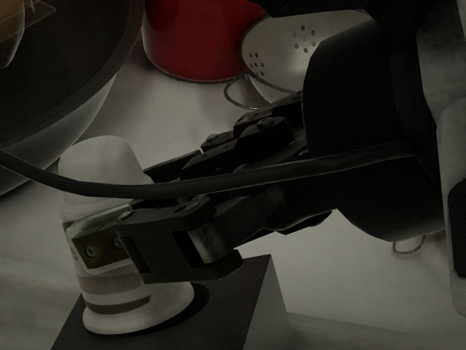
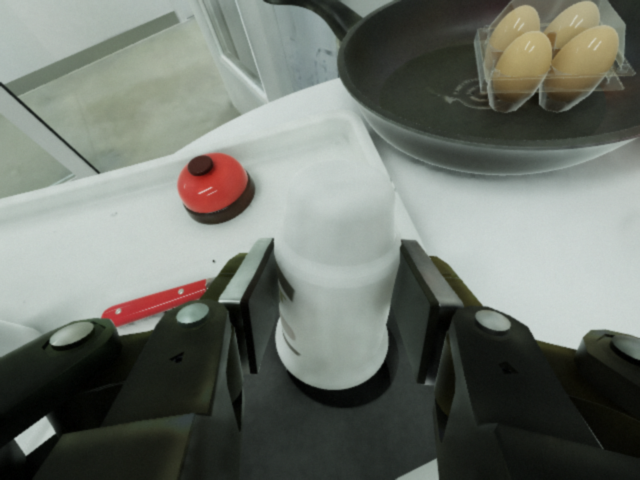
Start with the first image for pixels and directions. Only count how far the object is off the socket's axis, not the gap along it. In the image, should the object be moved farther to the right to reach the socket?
Yes
